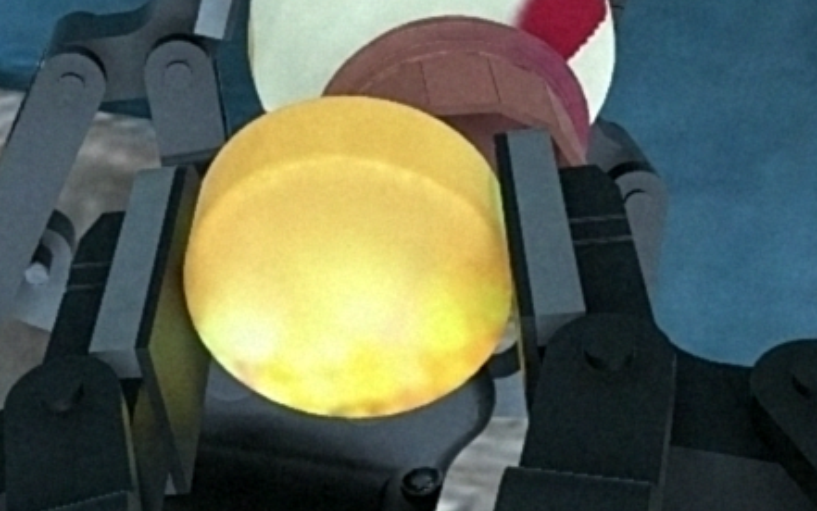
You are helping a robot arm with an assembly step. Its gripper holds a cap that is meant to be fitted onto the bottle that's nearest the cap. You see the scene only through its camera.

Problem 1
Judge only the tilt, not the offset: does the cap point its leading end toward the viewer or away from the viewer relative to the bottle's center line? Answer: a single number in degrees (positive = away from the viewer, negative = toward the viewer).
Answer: 2
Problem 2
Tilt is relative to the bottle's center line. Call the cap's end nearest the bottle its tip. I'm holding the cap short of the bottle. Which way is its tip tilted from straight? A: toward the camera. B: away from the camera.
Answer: B
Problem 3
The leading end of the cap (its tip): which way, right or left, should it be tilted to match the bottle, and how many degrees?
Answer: Left, 4°
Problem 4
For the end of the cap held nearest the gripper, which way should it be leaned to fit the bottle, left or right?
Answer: right
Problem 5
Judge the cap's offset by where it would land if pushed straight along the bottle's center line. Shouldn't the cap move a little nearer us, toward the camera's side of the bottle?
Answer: No
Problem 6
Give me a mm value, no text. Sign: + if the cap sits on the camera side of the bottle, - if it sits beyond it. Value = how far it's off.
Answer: 4.3
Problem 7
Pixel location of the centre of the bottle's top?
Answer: [463, 212]
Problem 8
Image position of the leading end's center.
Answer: [353, 217]
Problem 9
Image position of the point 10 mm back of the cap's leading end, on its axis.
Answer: [351, 265]
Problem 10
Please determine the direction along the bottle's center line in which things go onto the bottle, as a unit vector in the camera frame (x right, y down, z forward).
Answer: [0.02, -0.53, 0.85]
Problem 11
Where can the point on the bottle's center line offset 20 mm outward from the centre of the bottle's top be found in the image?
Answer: [483, 313]
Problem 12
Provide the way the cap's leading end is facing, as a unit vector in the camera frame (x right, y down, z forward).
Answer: [0.09, -0.52, 0.85]
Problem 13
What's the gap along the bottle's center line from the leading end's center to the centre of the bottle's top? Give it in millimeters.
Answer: 3.7 mm
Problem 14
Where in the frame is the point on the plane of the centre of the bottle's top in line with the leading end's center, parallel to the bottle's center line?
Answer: [351, 200]
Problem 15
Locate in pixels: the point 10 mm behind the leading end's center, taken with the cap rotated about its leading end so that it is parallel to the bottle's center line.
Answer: [357, 266]
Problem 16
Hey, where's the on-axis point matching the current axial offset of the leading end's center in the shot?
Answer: [467, 229]
